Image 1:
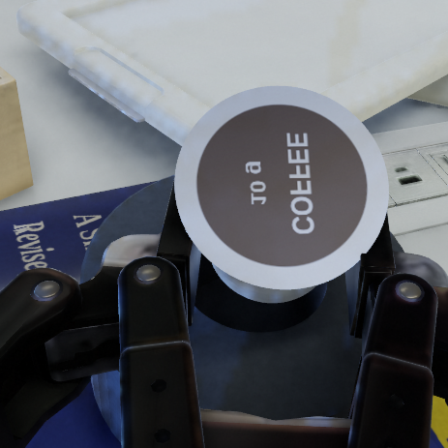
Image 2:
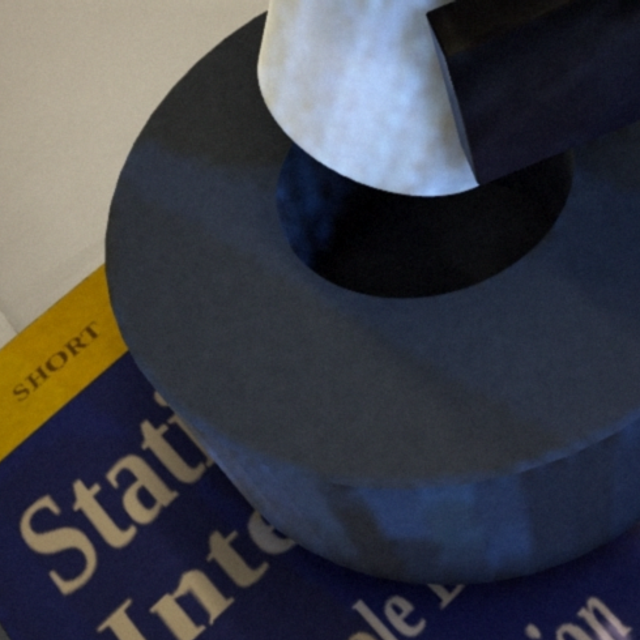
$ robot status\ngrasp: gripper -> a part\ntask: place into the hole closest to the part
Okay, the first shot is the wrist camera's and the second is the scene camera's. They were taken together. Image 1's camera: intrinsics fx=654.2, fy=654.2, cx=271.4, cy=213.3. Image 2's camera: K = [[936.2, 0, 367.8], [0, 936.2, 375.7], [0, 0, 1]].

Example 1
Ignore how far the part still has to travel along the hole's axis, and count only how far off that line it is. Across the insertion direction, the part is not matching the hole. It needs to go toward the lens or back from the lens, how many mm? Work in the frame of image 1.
Toward the lens, 2.3 mm.
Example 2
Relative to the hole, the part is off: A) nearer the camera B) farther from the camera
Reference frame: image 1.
B
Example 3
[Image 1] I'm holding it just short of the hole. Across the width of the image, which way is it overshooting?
To the right.
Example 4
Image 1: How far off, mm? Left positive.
-3.6 mm
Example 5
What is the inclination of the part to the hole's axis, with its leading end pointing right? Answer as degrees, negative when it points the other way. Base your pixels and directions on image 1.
0.0
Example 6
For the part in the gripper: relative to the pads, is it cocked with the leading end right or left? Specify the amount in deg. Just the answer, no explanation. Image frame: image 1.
Left, 0.1 degrees
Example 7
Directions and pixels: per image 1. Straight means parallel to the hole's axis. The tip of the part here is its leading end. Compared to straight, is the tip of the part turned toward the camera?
No
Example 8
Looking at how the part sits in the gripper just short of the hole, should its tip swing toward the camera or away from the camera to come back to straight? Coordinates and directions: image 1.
Its tip should swing 28.8° toward the camera.
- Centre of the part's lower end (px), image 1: [271, 239]
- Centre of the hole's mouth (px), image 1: [254, 270]
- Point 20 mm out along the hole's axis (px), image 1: [261, 223]
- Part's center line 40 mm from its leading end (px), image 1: [280, 193]
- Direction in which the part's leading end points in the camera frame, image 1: [-0.05, 0.31, 0.95]
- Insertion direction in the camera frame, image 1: [-0.12, 0.72, 0.68]
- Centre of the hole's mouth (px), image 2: [421, 172]
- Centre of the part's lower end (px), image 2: [387, 101]
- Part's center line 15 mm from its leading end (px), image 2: [423, 11]
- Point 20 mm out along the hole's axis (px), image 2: [398, 71]
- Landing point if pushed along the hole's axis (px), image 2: [401, 159]
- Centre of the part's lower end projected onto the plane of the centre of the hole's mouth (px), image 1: [266, 267]
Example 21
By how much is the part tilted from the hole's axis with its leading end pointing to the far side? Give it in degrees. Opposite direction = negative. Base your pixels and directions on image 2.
-1.1
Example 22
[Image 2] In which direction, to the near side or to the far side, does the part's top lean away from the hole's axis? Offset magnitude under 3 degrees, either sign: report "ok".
ok
